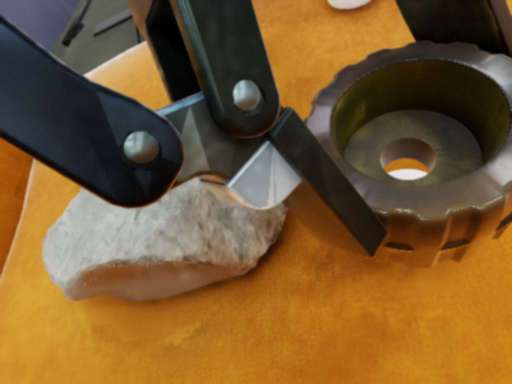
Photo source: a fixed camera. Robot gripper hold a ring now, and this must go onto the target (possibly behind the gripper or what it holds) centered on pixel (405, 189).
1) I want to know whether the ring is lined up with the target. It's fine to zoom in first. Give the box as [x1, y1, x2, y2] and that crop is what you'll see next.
[250, 90, 510, 350]
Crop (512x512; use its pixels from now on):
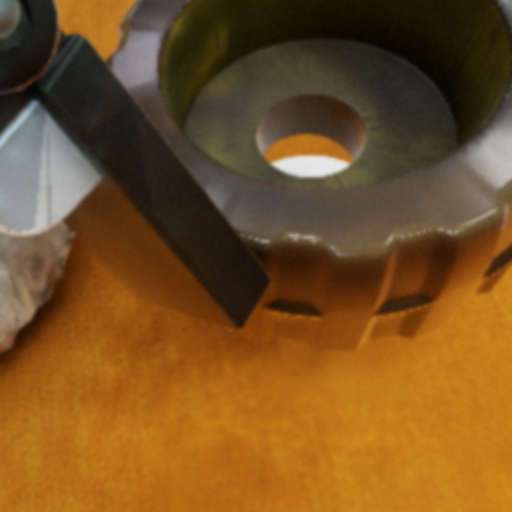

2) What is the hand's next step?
Swing the ring's upper end 4° to the left and 3° further from the camera, pivoting on its lower end. Move the ring 7 mm further from the camera. Then slide it straight on.

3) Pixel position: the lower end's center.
(305, 174)

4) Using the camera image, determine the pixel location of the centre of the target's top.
(305, 196)

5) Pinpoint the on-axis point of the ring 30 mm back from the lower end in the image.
(318, 59)

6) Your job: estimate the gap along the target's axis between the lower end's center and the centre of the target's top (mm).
18 mm
